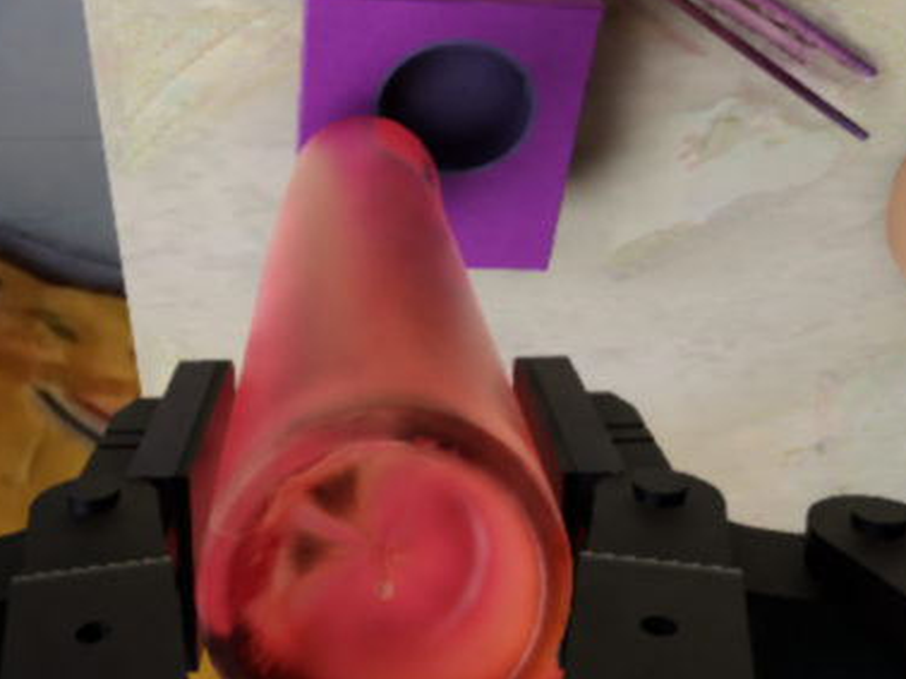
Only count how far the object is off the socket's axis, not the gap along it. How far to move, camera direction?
14.0 mm toward the camera.
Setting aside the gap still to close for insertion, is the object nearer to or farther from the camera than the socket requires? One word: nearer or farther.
farther
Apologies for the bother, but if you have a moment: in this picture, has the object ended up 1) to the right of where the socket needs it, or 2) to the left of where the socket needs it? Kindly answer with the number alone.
2
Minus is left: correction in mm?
25.0 mm
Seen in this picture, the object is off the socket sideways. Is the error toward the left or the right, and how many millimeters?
Toward the left, 25.0 mm
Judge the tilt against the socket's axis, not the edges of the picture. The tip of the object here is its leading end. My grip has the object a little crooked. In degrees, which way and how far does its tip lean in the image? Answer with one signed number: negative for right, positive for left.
2°
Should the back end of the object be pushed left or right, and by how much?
Left, 2°
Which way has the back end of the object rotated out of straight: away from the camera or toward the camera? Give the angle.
Toward the camera, 25°
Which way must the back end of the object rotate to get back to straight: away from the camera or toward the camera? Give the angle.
Away from the camera, 25°
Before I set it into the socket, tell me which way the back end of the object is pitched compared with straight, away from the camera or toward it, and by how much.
Toward the camera by 25°
